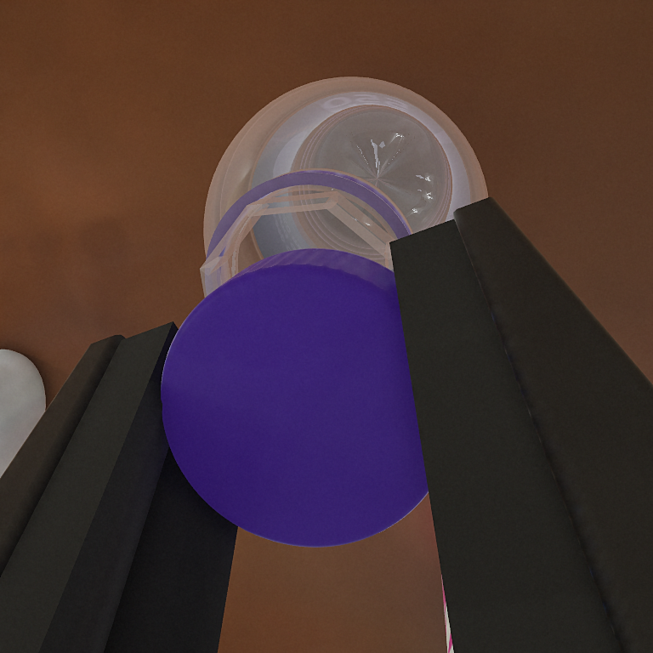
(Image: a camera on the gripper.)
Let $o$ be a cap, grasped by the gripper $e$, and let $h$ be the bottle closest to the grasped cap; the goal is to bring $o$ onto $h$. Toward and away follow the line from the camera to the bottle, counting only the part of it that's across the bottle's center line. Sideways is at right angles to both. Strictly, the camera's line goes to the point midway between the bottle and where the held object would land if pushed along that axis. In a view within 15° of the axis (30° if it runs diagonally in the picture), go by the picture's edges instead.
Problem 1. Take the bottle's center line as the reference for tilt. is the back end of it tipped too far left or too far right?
left
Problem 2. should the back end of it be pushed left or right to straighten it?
right
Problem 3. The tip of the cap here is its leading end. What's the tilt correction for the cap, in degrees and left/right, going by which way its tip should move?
4° left
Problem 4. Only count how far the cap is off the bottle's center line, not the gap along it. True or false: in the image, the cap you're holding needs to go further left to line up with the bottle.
True
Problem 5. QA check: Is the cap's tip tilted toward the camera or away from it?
The tip is tilted 3° away from the camera.
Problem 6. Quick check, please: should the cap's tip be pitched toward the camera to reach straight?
Yes
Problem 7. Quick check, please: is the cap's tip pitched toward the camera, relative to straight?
No
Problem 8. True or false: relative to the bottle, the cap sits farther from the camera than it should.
True
